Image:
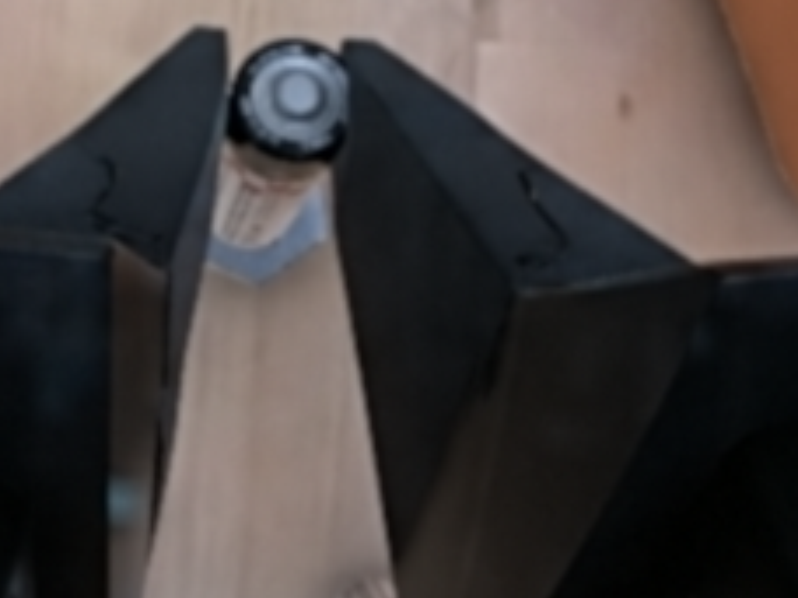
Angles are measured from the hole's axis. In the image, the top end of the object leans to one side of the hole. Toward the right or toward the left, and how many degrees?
Toward the right, 4°

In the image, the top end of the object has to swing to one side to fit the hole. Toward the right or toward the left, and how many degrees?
Toward the left, 4°

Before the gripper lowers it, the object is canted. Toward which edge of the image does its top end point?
Right

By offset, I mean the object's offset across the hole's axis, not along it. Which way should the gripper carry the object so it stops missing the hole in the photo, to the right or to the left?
It should carry it to the right.

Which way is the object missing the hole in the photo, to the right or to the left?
It's missing it to the left.

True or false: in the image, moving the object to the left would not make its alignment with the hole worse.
False

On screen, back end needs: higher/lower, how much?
Lower, 9°

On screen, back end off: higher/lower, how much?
Higher, 9°

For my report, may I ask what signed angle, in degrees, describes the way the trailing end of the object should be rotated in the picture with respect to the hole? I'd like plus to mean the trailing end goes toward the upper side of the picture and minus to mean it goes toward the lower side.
-9°

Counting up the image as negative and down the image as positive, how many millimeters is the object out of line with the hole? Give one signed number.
+2.4 mm
